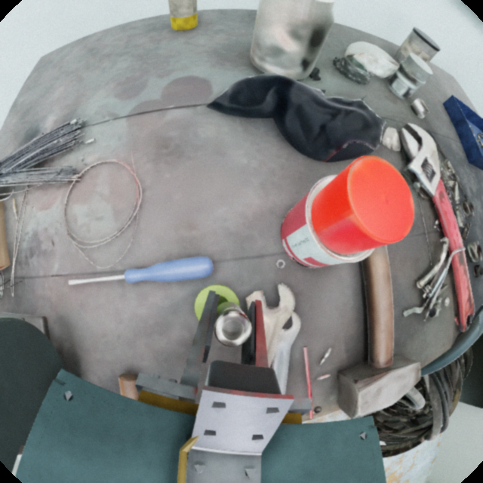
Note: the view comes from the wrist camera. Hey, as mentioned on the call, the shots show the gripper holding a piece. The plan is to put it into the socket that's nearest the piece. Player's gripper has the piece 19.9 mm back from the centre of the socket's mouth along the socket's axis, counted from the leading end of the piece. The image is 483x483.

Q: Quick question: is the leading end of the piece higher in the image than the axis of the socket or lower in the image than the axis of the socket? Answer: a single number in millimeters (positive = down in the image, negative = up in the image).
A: 3.1
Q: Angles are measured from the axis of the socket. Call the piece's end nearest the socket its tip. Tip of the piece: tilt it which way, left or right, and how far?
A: 1.8° to the right
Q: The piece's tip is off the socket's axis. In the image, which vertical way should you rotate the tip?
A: Down
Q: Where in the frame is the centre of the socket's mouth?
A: (216, 307)
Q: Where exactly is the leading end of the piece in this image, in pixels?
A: (228, 314)
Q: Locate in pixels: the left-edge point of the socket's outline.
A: (204, 307)
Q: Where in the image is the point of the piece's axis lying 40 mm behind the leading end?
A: (233, 327)
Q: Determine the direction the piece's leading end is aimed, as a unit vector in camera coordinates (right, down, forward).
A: [-0.12, 0.12, 0.98]
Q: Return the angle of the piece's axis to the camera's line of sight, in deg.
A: 12.1°
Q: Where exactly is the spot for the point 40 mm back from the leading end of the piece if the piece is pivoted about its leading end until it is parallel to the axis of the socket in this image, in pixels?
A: (231, 324)
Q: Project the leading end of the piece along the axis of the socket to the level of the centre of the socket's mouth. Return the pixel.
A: (227, 311)
